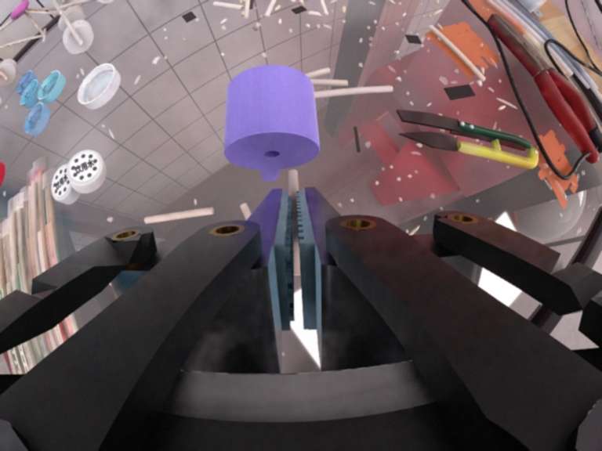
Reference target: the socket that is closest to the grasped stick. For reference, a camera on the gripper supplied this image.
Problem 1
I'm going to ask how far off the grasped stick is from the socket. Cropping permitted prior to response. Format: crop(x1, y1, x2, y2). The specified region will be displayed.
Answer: crop(220, 110, 340, 230)
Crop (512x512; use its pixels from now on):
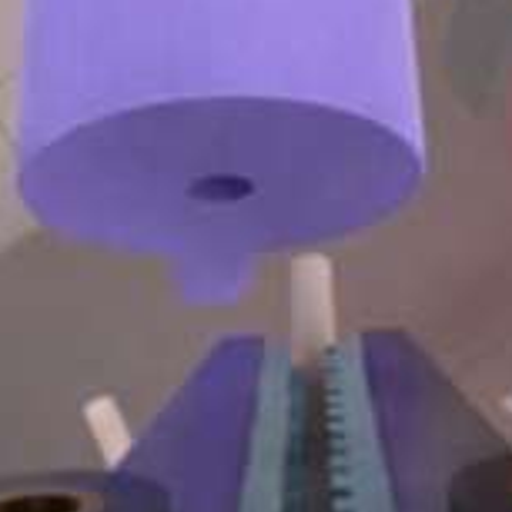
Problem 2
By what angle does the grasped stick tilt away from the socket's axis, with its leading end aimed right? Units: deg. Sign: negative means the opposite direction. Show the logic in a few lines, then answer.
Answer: Leading end at x=310, y=258
20 mm back along its center line: x=318, y=444
If it were straight, that would be at x=321, y=444
The difference has a component of 3.1 px left
At about 9.95 px/mm, that's 3.1 / 9.95 = 0.3 mm
Its rear end leans asin(0.3 / 20) = 1° that way, so its leading end points right
Answer: 1
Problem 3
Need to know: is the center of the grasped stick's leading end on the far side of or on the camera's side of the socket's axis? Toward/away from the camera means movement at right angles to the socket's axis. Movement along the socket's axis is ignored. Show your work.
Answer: Leading end at x=310, y=258, socket at x=221, y=188
Gap along the axis ≈ 7.3 mm
Pushed straight in, it lands at x=306, y=194
Its miss has a component of 10.4 px away from the camera
Scale that way ≈ 3.68 px/mm
Offset = 10.4 / 3.68 = 2.8 mm
Answer: Far side
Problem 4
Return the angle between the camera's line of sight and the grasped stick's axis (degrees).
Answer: 69
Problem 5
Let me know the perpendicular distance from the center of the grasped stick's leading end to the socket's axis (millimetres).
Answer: 9.4
